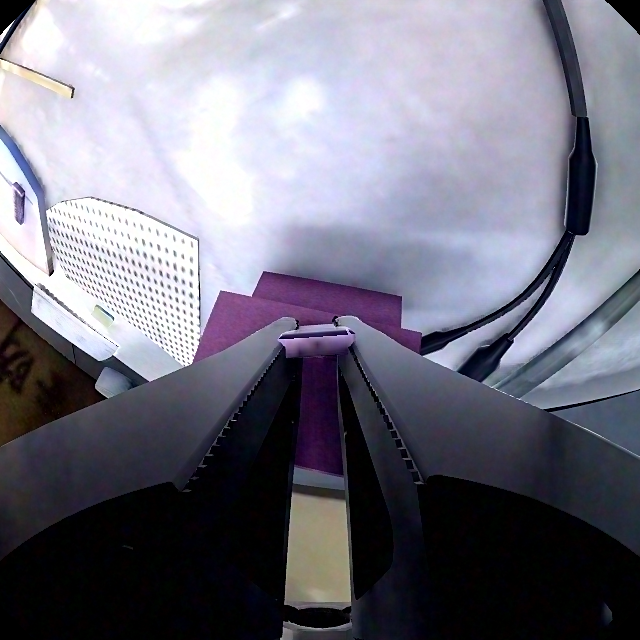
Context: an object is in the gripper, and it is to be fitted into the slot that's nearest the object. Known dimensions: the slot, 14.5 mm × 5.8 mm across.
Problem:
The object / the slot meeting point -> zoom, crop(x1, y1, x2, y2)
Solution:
crop(190, 120, 460, 390)
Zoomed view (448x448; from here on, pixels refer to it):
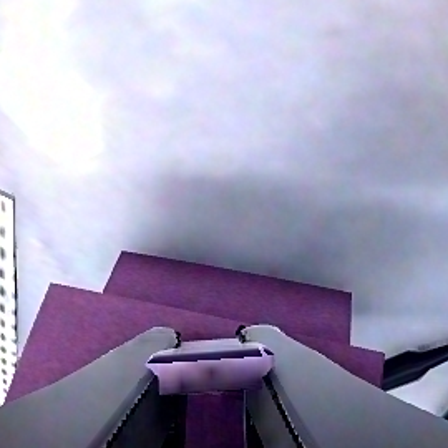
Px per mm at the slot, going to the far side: 5.3
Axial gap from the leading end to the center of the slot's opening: 3.8 mm
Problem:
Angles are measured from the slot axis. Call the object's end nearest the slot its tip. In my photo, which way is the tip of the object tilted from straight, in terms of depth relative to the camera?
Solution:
Away from the camera
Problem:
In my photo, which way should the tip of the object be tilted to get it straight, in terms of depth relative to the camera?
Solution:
Toward the camera
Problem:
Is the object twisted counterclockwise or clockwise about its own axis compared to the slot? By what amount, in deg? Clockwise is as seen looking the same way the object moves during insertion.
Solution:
Counterclockwise, 17°
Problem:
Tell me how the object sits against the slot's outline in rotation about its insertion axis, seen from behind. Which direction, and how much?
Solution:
Counterclockwise, 17 degrees
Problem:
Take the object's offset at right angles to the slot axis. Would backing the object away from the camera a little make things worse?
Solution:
Yes
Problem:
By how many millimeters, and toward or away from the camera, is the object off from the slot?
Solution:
3.7 mm away from the camera.
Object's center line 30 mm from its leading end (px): (211, 365)
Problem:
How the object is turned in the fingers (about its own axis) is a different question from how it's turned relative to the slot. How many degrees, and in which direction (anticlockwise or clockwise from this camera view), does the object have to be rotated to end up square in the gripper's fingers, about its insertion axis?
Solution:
4°, clockwise
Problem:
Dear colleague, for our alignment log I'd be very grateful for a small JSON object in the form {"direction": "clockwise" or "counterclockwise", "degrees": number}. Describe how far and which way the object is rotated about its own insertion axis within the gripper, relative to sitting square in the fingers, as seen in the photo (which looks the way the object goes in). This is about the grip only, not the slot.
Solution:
{"direction": "counterclockwise", "degrees": 4}
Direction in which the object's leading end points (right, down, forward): [0.01, -0.01, 1.00]
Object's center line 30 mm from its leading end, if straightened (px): (217, 253)
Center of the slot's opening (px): (215, 378)
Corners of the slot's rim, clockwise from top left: (179, 355), (258, 372), (252, 402), (171, 384)
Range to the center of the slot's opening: 8.7 cm
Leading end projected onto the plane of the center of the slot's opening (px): (215, 359)
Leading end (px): (215, 351)
